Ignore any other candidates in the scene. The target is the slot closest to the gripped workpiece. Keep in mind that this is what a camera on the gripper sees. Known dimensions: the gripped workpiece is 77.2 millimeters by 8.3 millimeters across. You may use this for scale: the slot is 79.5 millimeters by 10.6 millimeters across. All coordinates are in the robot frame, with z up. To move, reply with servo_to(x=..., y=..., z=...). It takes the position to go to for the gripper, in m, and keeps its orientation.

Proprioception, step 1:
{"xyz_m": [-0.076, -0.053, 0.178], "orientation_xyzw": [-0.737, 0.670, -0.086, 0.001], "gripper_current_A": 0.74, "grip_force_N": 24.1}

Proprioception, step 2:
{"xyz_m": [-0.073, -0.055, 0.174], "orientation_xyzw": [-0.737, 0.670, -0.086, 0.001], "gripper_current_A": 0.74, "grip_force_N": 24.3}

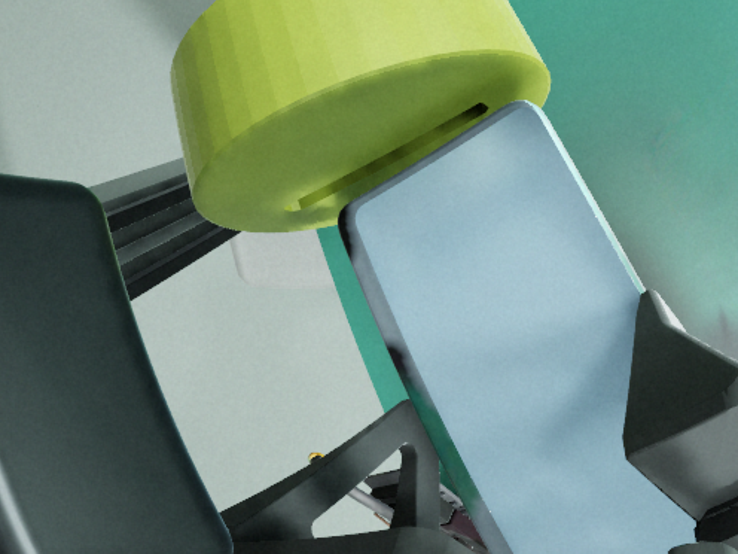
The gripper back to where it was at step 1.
servo_to(x=-0.076, y=-0.053, z=0.178)
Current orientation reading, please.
[-0.737, 0.670, -0.086, 0.001]
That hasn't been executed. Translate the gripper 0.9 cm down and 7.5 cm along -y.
servo_to(x=-0.073, y=-0.130, z=0.165)
